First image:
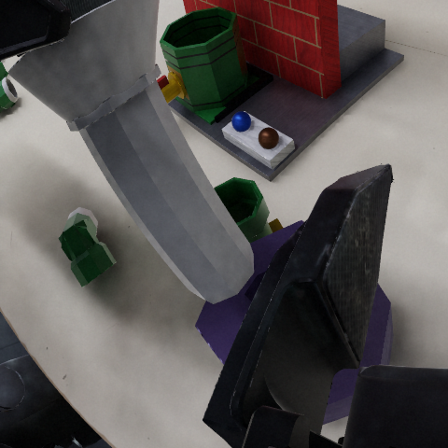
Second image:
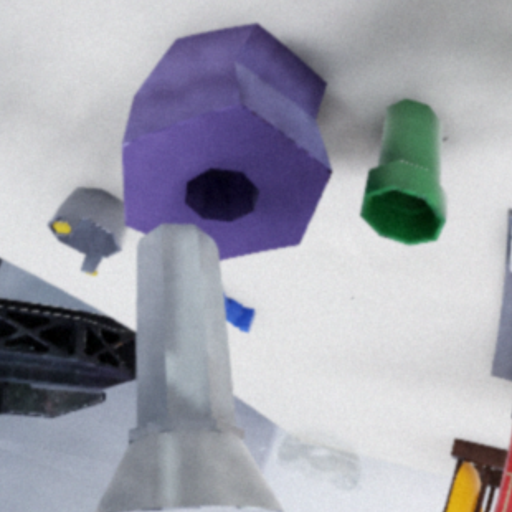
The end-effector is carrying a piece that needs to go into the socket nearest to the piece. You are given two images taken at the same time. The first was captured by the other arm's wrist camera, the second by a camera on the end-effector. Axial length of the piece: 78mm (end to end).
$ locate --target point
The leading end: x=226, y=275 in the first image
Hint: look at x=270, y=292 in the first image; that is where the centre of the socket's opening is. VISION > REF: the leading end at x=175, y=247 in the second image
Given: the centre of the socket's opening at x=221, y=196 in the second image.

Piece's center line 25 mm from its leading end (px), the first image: x=178, y=211
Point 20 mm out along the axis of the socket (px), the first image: x=241, y=259
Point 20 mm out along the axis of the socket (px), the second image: x=222, y=236
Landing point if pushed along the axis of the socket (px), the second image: x=179, y=189
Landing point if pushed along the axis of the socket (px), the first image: x=273, y=323
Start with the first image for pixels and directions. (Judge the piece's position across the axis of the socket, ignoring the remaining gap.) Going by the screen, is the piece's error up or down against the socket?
The error is down on the screen.
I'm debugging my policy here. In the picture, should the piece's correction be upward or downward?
Upward
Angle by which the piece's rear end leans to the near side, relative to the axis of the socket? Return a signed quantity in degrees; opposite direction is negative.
-4
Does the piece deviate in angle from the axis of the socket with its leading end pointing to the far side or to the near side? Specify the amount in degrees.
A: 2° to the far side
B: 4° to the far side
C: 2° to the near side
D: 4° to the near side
D
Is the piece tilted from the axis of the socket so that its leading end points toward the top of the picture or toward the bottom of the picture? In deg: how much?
3° down
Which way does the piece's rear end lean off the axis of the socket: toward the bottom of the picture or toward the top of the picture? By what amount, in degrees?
3° up
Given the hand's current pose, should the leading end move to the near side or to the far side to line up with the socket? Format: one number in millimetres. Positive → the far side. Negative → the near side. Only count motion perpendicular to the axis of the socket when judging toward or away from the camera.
12
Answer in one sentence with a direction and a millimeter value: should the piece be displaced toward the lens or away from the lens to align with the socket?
It should be displaced 12 mm away from the lens.
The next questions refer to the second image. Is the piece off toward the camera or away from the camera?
toward the camera
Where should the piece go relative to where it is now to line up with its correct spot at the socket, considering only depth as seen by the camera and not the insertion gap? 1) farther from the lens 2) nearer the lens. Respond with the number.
1
